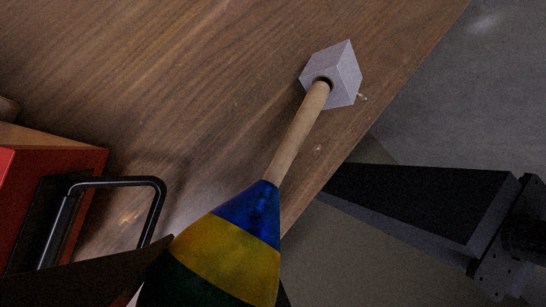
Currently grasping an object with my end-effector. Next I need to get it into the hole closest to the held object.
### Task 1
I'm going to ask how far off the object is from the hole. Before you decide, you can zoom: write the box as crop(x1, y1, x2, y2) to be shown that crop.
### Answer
crop(280, 40, 380, 140)
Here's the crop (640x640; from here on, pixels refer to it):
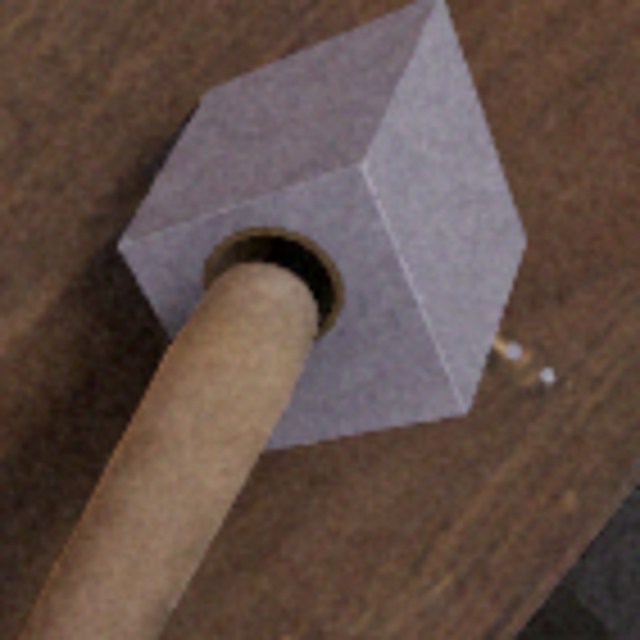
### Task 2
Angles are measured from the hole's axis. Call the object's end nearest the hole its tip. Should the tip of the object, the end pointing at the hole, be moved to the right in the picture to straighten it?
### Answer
No
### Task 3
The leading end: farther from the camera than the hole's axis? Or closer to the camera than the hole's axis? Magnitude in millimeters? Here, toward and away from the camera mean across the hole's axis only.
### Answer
4 mm closer
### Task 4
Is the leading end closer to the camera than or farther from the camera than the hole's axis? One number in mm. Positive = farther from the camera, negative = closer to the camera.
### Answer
-4
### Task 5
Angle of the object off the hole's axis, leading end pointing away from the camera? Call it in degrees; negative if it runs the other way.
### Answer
0
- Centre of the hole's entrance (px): [271, 290]
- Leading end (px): [268, 301]
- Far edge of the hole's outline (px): [250, 335]
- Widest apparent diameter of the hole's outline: 126 px
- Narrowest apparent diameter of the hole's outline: 104 px
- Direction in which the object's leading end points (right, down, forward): [0.45, -0.77, 0.46]
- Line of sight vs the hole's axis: 40 deg
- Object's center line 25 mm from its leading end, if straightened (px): [207, 428]
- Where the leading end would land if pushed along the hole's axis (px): [285, 266]
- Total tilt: 2 deg
